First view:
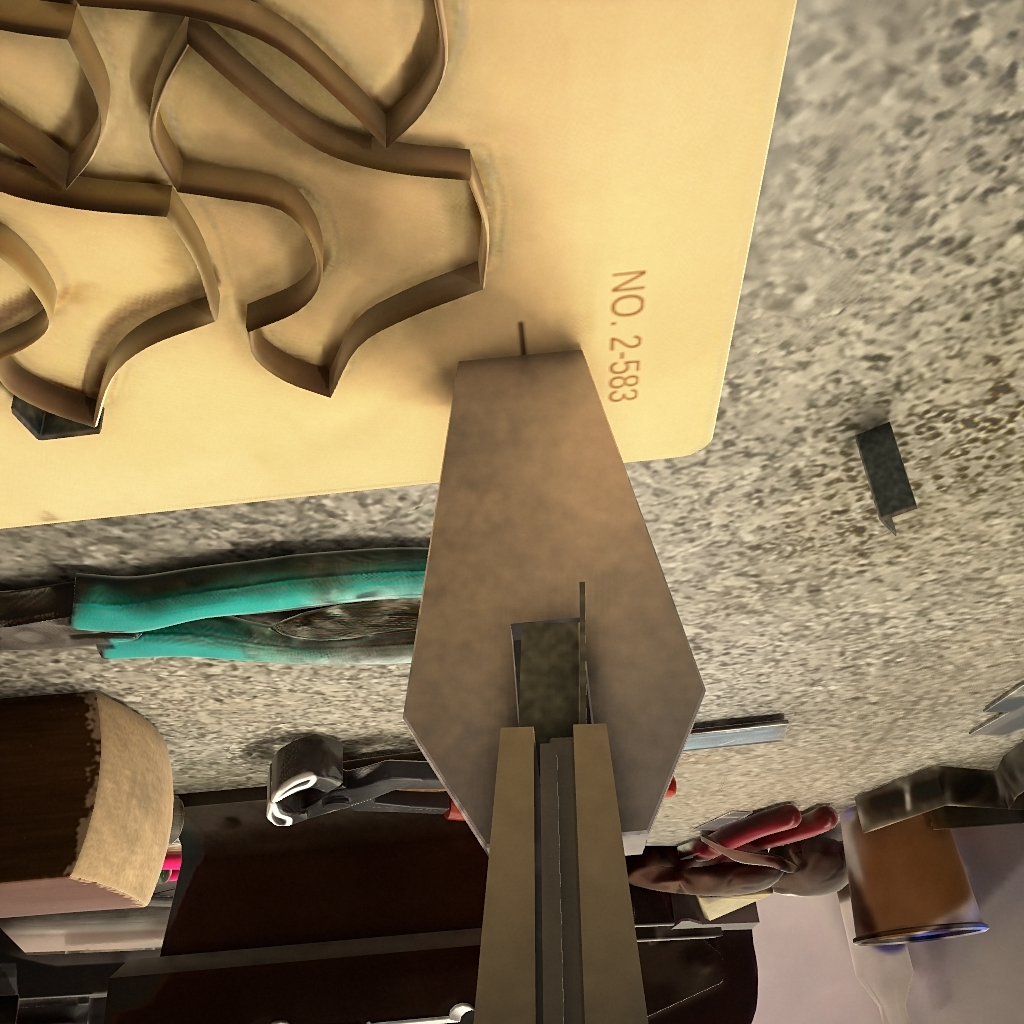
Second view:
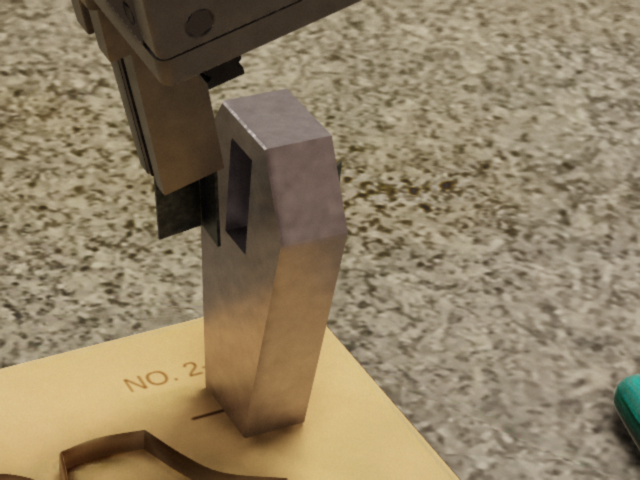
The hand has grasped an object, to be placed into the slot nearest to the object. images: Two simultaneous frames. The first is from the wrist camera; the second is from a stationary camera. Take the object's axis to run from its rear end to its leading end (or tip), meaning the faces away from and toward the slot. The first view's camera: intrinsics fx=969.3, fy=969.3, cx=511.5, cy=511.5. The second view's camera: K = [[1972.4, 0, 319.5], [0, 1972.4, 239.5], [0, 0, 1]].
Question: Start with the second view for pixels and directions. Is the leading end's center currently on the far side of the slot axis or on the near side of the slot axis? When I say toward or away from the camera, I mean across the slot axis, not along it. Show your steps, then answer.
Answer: The second view: leading end at x=210, y=195, slot at x=238, y=196
The first view: leading end at x=552, y=702, slot at x=553, y=702
Let g be the gap along the axis, d the offset away from the second view's camera, and s the offset downward in the second view
s ≈ -1.7 mm
In the second view it looks 6.3 mm out along the axis: 0.92 g + 0.39 d = 6.3
In the first view it looks -0.1 mm across the axis (right is positive): 0.79 d - 0.61 s = -0.1
Solving: g = 7.5 mm, d = -1.4 mm
Answer: Near side
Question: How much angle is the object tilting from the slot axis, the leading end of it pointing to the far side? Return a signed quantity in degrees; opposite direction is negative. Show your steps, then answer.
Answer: Leading end at x=210, y=195
10 mm back along its center line: x=171, y=208
If it were straight, that would be at x=171, y=203
The difference has a component of 1.3 px to the far side
At about 1.56 px/mm, that's 1.3 / 1.56 = 0.8 mm
Its rear end leans asin(0.8 / 10) = 5° that way, so its leading end points to the near side
Answer: -5
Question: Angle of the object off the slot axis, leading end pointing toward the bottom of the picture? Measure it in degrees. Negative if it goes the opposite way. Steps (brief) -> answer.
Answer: Leading end at x=210, y=195
10 mm back along its center line: x=171, y=208
If it were straight, that would be at x=171, y=203
The difference has a component of 4.8 px toward the bottom of the picture
At about 4.33 px/mm, that's 4.8 / 4.33 = 1.1 mm
Its rear end leans asin(1.1 / 10) = 6° that way, so its leading end points toward the top of the picture
Answer: -6
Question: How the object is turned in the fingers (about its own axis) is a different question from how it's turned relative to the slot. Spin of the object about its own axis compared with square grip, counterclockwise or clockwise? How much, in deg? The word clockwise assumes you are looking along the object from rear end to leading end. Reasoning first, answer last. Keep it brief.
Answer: Across its leading end, its midline runs from x=208, y=154 to x=212, y=233
Square in the fingers, that would run from x=207, y=153 to x=213, y=235
So it's rolled about 2° clockwise
Answer: 2° clockwise
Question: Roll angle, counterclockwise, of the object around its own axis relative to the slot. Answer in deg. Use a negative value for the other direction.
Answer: -6
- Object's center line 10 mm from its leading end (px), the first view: x=550, y=668
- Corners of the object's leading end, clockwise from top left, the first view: x=522, y=625, x=585, y=625, x=587, y=787, x=516, y=787
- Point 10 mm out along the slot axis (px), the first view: x=552, y=680
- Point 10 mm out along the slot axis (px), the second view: x=199, y=204
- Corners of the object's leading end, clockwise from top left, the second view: x=199, y=142, x=217, y=166, x=220, y=246, x=203, y=222
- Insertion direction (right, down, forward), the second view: [0.88, -0.20, 0.42]
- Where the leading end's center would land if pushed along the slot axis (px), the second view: x=239, y=188
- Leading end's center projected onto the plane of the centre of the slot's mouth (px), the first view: x=554, y=717
